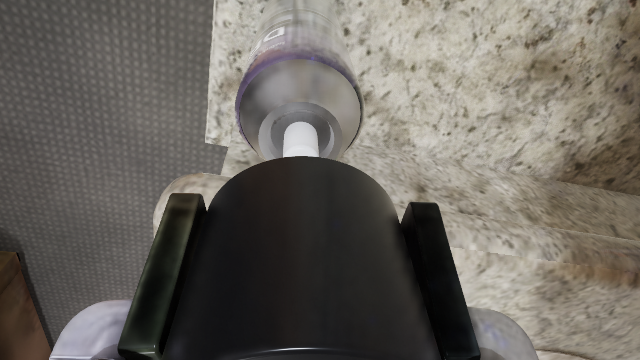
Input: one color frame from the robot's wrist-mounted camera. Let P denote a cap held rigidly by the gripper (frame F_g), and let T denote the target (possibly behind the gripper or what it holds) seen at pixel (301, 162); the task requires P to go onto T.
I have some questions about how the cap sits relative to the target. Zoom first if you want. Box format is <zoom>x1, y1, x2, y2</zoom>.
<zoom>90, 0, 450, 360</zoom>
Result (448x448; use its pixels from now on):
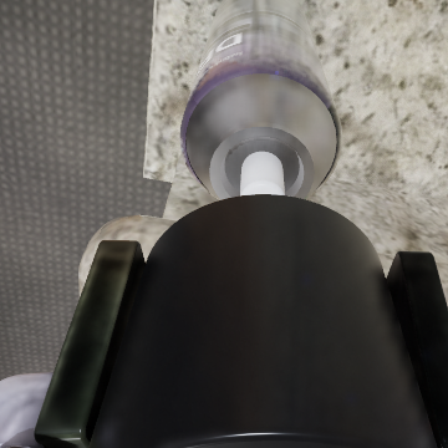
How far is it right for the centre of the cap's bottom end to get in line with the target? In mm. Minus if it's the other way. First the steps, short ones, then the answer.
Leading end at (264, 293), target at (262, 202)
Gap along the axis ≈ 29.3 mm
Pushed straight on, it lands at (263, 214)
Its miss has a component of 0.7 px right
Scale that way ≈ 3.78 px/mm
Offset = 0.7 / 3.78 = 0.2 mm
=> -0.2
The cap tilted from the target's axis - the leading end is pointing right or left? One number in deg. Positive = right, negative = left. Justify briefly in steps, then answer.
Leading end at (264, 293)
30 mm back along its center line: (265, 423)
If it were straight, that would be at (266, 424)
The difference has a component of 1.1 px left
At about 6.08 px/mm, that's 1.1 / 6.08 = 0.2 mm
Its back end leans asin(0.2 / 30) = 0° that way
=> 0
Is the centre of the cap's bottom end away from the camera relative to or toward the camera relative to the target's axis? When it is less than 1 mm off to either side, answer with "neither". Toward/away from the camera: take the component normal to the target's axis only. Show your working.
Leading end at (264, 293), target at (262, 202)
Gap along the axis ≈ 29.3 mm
Pushed straight on, it lands at (263, 214)
Its miss has a component of 11.9 px away from the camera
Scale that way ≈ 3.1 px/mm
Offset = 11.9 / 3.1 = 3.8 mm
=> away
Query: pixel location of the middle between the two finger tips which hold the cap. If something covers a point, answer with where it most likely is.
(267, 262)
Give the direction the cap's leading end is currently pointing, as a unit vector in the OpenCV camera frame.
[-0.04, -0.59, 0.81]
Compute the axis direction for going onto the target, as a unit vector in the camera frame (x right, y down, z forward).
[-0.05, -0.60, 0.80]
